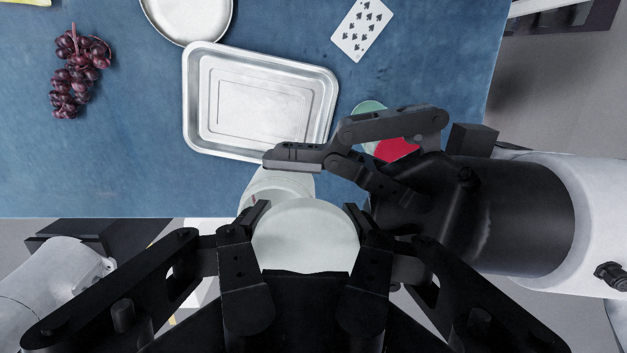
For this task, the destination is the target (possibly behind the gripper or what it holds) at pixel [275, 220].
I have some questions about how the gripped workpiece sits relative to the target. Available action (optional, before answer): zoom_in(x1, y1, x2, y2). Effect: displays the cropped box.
zoom_in(220, 133, 440, 353)
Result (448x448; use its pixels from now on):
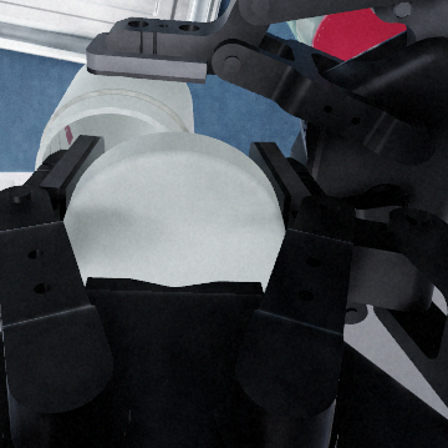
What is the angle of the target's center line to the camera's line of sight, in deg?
35 deg
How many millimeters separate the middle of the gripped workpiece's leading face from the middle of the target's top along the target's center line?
19.7 mm
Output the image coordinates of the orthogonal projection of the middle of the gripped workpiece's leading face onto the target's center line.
(103, 223)
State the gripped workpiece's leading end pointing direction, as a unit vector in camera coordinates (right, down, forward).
[-0.01, -0.39, 0.92]
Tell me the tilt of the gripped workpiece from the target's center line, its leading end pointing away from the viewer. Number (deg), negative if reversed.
2
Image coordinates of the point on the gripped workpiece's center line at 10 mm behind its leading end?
(173, 251)
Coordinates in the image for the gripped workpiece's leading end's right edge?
(277, 237)
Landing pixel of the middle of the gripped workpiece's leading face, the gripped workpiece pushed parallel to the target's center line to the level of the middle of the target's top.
(176, 179)
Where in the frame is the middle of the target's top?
(113, 178)
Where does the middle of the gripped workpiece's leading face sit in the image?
(174, 224)
